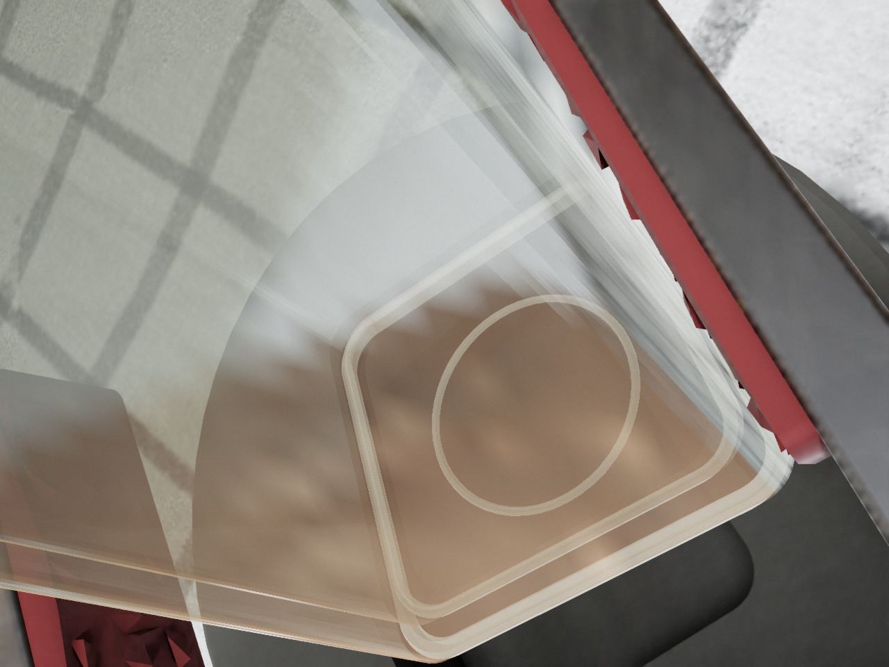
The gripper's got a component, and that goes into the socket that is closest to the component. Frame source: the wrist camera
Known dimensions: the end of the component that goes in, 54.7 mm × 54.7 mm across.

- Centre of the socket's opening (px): (497, 514)
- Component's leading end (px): (531, 401)
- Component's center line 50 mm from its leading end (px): (273, 214)
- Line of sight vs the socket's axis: 27.6°
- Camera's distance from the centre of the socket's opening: 13.5 cm
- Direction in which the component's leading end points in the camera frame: [0.55, 0.40, 0.73]
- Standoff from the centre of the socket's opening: 11 mm
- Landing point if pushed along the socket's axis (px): (563, 405)
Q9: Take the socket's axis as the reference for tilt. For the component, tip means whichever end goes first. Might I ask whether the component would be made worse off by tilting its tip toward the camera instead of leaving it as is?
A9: Yes
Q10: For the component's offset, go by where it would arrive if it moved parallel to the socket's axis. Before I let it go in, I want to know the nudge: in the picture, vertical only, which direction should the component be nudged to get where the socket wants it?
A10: Down
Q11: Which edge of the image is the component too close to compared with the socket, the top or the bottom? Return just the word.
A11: top
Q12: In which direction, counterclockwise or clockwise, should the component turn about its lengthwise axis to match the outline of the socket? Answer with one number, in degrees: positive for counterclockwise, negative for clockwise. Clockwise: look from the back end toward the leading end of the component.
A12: 5.7
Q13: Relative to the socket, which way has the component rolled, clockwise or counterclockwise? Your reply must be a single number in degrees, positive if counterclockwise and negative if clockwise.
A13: -5.7
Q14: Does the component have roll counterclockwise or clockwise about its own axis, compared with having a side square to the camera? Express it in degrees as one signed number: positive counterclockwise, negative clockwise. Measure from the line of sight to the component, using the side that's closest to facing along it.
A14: -28.2
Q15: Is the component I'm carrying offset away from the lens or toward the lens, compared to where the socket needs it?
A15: It's offset toward the lens.
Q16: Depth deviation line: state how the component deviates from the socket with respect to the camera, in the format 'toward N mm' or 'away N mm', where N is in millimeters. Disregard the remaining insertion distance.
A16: toward 11 mm
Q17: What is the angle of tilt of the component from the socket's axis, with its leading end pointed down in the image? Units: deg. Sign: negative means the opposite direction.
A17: 17.0
